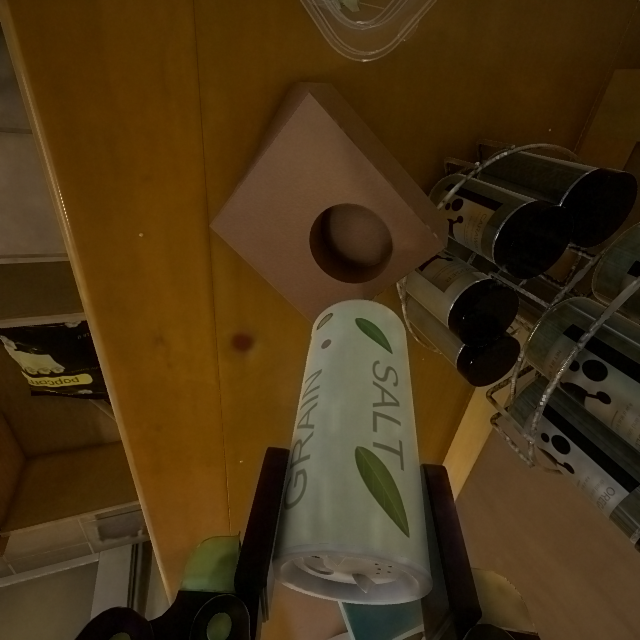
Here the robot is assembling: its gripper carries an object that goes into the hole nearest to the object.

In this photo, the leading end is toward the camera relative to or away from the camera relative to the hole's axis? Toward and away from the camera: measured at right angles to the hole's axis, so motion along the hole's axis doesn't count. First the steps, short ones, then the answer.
Leading end at (358, 334), hole at (349, 246)
Gap along the axis ≈ 35.7 mm
Pushed straight in, it lands at (373, 292)
Its miss has a component of 32.3 px away from the camera
Scale that way ≈ 1.76 px/mm
Offset = 32.3 / 1.76 = 18.4 mm
So: Away
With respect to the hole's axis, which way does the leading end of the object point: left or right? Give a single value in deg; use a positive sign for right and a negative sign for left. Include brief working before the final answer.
Leading end at (358, 334)
50 mm back along its center line: (354, 434)
If it were straight, that would be at (324, 423)
The difference has a component of 31.6 px right
At about 3.02 px/mm, that's 31.6 / 3.02 = 10.5 mm
Its back end leans asin(10.5 / 50) = 12° that way, so its leading end points left
So: -12
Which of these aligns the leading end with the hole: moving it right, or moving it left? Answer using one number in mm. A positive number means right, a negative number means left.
-20.8
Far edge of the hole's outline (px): (335, 279)
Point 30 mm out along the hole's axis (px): (332, 275)
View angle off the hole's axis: 28 degrees
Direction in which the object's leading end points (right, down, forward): [0.11, -0.64, 0.76]
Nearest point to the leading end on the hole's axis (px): (328, 281)
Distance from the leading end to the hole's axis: 27.8 mm
